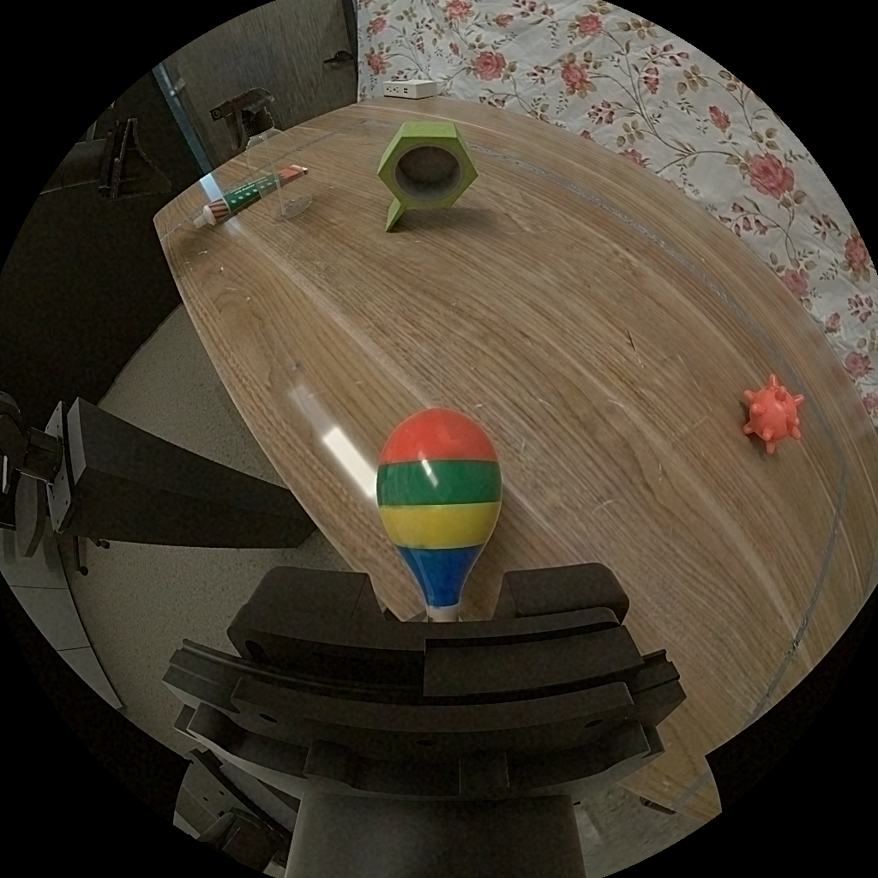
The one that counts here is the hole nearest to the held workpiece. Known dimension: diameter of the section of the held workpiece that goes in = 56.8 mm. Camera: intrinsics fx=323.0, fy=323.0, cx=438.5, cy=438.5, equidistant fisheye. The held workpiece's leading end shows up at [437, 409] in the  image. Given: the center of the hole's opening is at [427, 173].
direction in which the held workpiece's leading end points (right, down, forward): [-0.03, -0.98, 0.18]
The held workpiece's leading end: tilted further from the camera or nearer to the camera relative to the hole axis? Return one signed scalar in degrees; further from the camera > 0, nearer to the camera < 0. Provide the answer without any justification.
-7
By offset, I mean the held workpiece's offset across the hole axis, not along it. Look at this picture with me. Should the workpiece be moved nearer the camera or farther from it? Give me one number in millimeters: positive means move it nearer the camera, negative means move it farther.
+4.6 mm
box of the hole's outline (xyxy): [395, 146, 460, 198]
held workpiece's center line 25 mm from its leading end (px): [438, 461]
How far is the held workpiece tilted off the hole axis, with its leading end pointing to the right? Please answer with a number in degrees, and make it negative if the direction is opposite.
0
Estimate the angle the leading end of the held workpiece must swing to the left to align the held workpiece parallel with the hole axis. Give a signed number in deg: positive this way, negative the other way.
0
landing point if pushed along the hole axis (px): [431, 177]
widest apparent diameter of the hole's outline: 65 px
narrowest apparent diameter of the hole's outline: 52 px
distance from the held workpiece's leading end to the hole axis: 5.7 mm
